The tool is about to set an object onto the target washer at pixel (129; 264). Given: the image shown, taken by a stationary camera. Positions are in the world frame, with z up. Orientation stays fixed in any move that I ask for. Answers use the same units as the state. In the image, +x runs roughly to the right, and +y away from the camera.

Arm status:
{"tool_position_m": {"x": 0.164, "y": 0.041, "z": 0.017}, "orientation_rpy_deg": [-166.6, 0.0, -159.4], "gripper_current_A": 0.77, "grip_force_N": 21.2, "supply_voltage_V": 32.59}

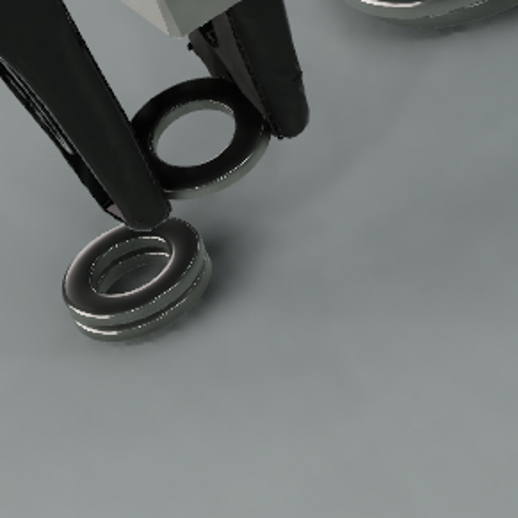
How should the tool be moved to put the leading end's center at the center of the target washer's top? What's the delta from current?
{"x": -0.016, "y": 0.004, "z": -0.016}
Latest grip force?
21.2 N
